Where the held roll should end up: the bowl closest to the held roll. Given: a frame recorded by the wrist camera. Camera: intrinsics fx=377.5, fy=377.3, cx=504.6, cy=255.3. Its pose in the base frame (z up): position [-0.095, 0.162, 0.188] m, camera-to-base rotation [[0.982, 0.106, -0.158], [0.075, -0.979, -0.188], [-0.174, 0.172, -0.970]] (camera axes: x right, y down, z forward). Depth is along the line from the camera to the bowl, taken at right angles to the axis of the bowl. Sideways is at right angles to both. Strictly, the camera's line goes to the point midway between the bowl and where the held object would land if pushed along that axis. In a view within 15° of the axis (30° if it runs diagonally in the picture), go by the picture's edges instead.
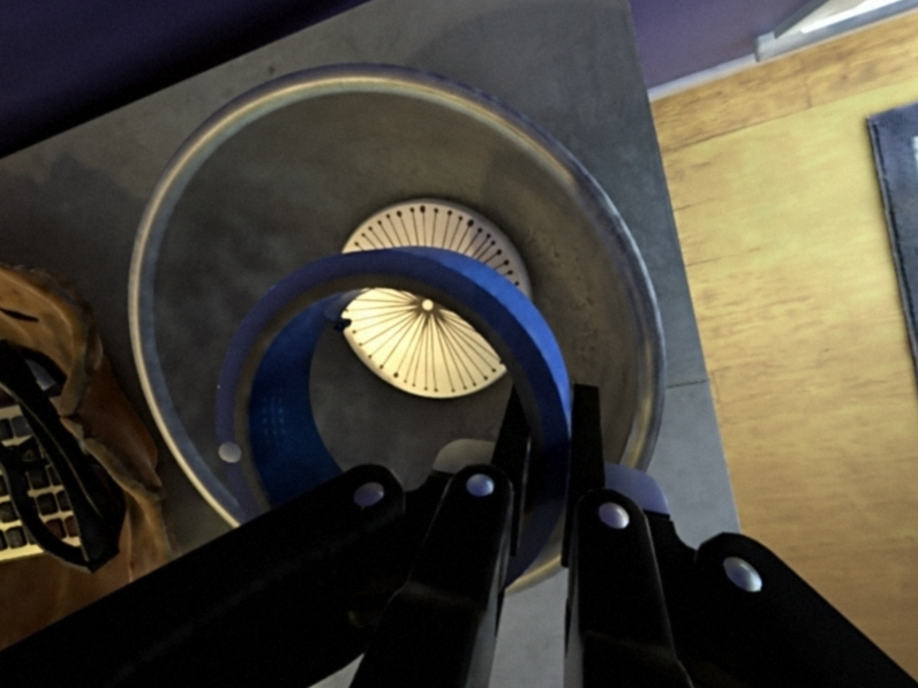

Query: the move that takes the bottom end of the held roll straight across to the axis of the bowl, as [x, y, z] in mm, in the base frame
[-23.9, 0.1, 0.0]

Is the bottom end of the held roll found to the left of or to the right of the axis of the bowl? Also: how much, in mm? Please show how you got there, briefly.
Leading end at (418, 395), bowl at (363, 370)
Gap along the axis ≈ 9.1 mm
Pushed straight in, it lands at (429, 381)
Its miss has a component of 55.2 px to the right
Scale that way ≈ 2.93 px/mm
Offset = 55.2 / 2.93 = 18.8 mm
=> 18.8 mm right

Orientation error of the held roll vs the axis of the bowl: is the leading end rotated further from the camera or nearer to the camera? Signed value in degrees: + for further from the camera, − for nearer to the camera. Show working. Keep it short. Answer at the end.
Leading end at (418, 395)
20 mm back along its center line: (388, 427)
If it were straight, that would be at (387, 436)
The difference has a component of 6.0 px nearer to the camera
At about 3.2 px/mm, that's 6.0 / 3.2 = 1.9 mm
Its tail end leans asin(1.9 / 20) = 5° that way, so its leading end points further from the camera
=> 5
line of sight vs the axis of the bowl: 40°
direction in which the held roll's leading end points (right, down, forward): [0.17, -0.05, 0.98]
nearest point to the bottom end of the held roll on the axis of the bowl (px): (348, 383)
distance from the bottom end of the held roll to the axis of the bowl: 23.9 mm
